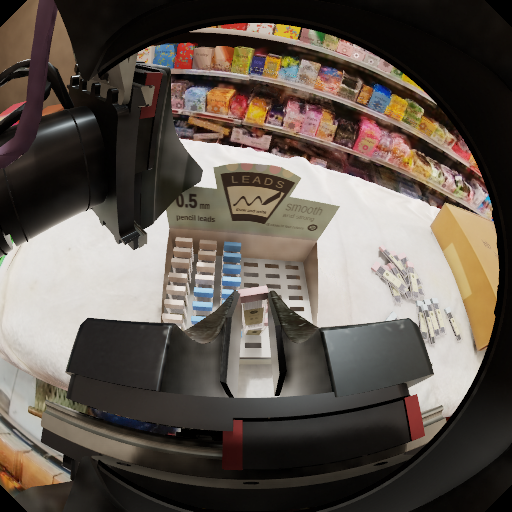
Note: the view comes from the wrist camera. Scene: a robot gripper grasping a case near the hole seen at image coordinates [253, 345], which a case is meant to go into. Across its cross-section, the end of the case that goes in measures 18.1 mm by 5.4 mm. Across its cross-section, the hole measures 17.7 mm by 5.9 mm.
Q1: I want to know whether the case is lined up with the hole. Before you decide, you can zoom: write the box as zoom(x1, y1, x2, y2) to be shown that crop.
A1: zoom(210, 280, 310, 380)
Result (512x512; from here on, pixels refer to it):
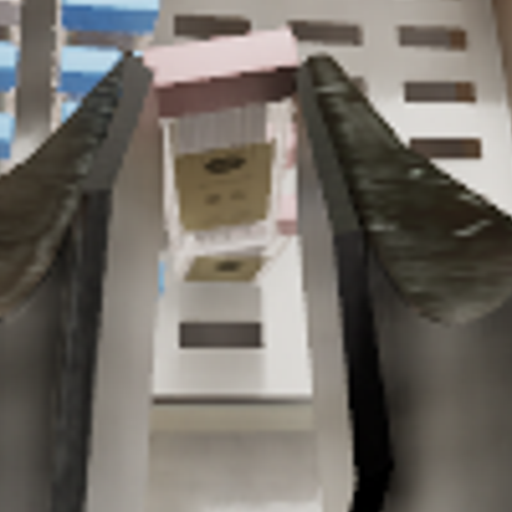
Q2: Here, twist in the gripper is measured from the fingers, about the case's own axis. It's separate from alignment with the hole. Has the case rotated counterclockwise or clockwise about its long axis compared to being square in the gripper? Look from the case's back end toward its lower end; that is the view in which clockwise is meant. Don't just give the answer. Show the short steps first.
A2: Across its lower end, its midline runs from (171, 246) to (274, 230)
Square in the fingers, that would run from (170, 238) to (274, 237)
So it's rolled about 9° counterclockwise
Answer: counterclockwise
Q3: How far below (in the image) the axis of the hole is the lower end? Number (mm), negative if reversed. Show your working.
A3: Lower end at (222, 238), hole at (221, 334)
Gap along the axis ≈ 39.1 mm
Pushed straight in, it lands at (189, 295)
Its miss has a component of 38.0 px up in the image
Scale that way ≈ 4.72 px/mm
Offset = 38.0 / 4.72 = 8.1 mm
Answer: -8.1
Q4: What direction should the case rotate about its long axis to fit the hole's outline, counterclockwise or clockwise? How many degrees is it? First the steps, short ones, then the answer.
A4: Across its lower end, its midline runs from (171, 246) to (274, 230)
Matched to the hole, that would run from (170, 239) to (274, 236)
So it's rolled about 8° counterclockwise
Answer: clockwise, 8°
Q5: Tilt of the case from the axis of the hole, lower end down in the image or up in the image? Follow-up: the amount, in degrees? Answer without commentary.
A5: up, 1°
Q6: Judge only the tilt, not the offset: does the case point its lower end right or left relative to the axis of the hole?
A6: right
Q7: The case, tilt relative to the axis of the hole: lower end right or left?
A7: right
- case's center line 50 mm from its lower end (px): (221, 131)
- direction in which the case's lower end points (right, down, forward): [-0.01, 0.56, 0.83]
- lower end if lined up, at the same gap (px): (259, 284)
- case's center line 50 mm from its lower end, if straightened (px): (285, 129)
